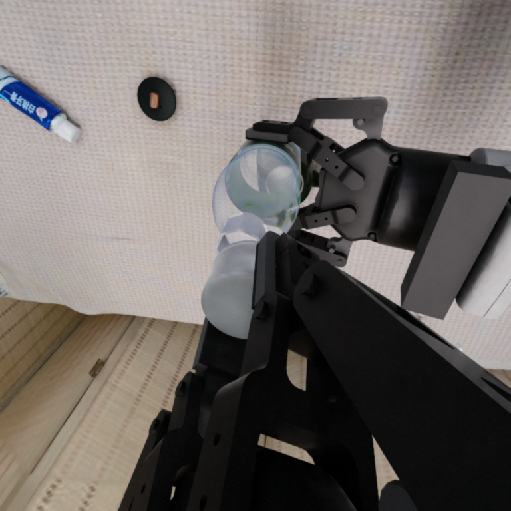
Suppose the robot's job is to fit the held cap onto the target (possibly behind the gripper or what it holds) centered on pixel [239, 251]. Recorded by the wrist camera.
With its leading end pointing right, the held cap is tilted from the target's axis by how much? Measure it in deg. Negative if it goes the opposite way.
2

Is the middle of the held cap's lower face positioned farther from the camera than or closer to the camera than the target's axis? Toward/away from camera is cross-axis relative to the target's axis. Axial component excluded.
closer

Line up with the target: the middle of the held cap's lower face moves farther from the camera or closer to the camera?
farther

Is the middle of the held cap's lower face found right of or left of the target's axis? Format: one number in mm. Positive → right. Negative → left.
8.9

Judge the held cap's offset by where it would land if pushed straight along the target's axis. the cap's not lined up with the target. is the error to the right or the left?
to the right

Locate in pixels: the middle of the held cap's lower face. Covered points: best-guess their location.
(252, 275)

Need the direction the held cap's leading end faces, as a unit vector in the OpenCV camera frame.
[0.16, -0.53, 0.83]

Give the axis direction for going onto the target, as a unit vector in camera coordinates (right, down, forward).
[0.12, -0.54, 0.84]

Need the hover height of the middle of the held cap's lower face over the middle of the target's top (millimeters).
31.5 mm

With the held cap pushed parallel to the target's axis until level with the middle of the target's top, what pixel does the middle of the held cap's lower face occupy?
(260, 238)
